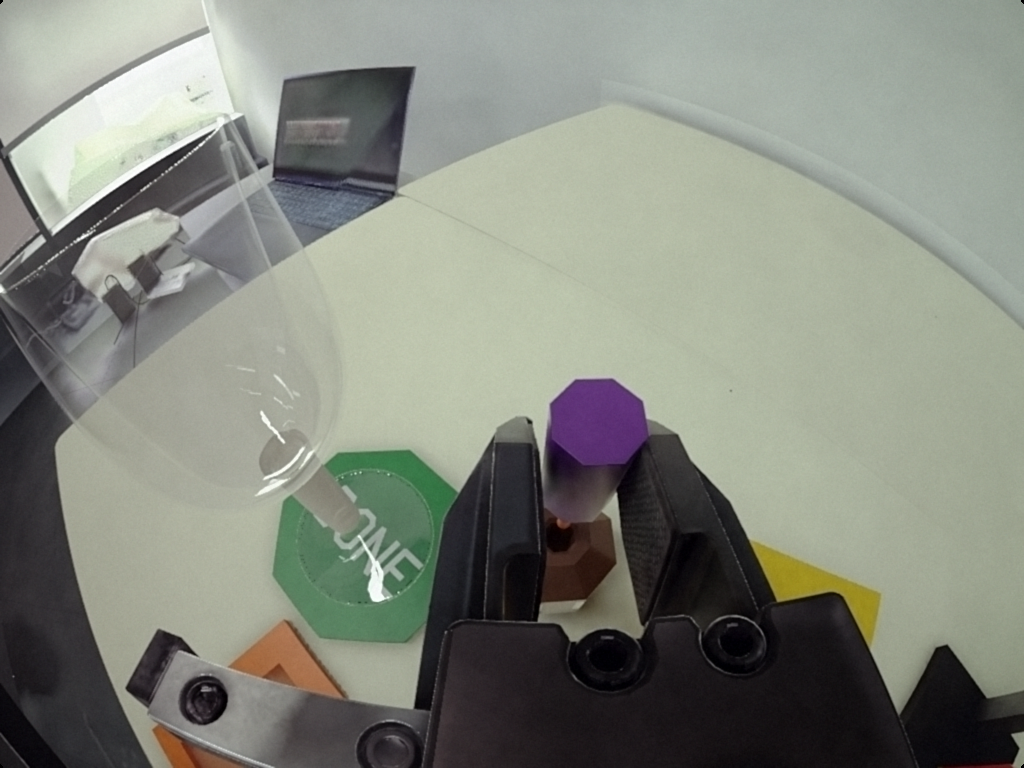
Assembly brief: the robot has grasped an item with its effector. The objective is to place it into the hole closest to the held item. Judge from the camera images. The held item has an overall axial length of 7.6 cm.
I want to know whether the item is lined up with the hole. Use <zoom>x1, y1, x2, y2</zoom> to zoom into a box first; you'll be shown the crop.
<zoom>480, 480, 590, 590</zoom>
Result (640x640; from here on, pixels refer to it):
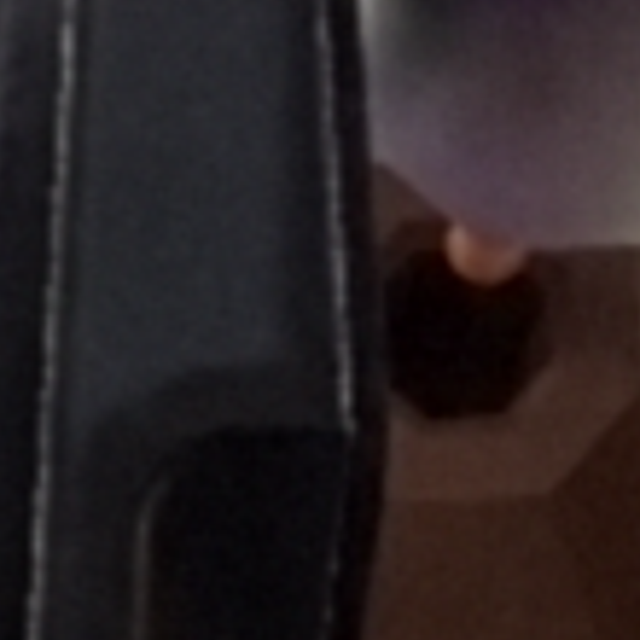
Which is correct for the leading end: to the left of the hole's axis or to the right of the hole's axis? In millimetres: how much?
right, 0.4 mm
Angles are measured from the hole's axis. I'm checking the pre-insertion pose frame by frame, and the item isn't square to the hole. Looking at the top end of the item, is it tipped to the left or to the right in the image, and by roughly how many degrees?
To the right, about 2°
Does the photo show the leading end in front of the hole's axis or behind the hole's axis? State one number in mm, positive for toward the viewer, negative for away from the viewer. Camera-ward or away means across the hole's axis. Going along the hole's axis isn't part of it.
-2.3
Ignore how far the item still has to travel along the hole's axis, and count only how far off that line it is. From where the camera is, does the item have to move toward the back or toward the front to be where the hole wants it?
front
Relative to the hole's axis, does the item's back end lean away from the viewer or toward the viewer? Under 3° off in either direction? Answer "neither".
toward
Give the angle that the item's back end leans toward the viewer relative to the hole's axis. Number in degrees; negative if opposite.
+4
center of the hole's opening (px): (460, 324)
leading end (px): (485, 253)
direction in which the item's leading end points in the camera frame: [0.02, 0.54, 0.84]
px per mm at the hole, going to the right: 16.5
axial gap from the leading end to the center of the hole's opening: 7.4 mm
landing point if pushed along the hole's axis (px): (475, 291)
